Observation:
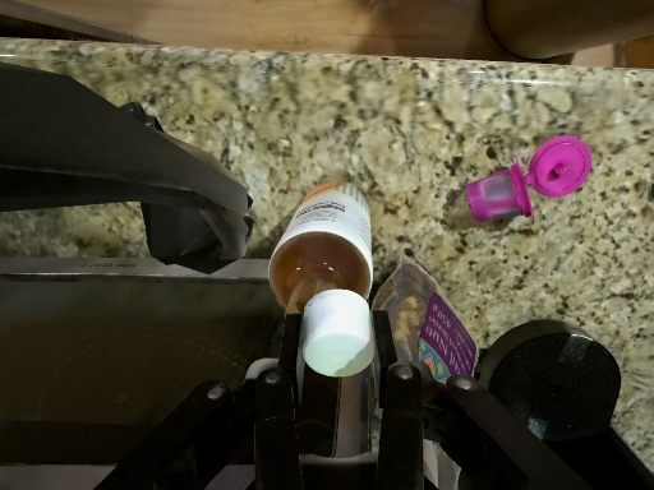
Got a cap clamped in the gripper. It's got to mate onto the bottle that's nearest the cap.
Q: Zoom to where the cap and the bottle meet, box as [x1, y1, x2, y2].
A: [250, 190, 430, 370]
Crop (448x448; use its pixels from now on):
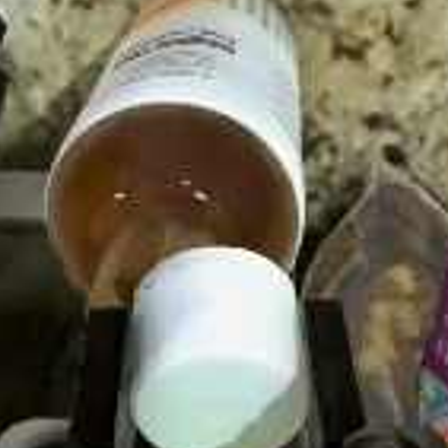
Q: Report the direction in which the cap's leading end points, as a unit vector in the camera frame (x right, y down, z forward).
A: [0.01, -0.60, 0.80]
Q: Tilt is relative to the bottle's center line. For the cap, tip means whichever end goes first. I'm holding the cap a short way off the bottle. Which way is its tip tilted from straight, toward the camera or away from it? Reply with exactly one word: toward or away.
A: toward
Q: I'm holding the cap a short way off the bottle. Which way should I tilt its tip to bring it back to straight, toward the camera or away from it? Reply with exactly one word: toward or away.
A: away
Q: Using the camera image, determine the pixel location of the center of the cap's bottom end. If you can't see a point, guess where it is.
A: (214, 307)
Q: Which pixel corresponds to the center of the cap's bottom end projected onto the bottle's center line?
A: (143, 347)
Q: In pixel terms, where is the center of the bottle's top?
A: (148, 324)
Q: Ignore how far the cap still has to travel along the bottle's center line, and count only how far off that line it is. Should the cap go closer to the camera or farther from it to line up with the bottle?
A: Farther
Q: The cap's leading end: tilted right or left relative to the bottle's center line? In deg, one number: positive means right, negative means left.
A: -6
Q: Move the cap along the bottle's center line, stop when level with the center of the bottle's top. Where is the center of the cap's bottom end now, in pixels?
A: (217, 284)
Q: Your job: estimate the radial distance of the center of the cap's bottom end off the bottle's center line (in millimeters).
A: 16.1 mm
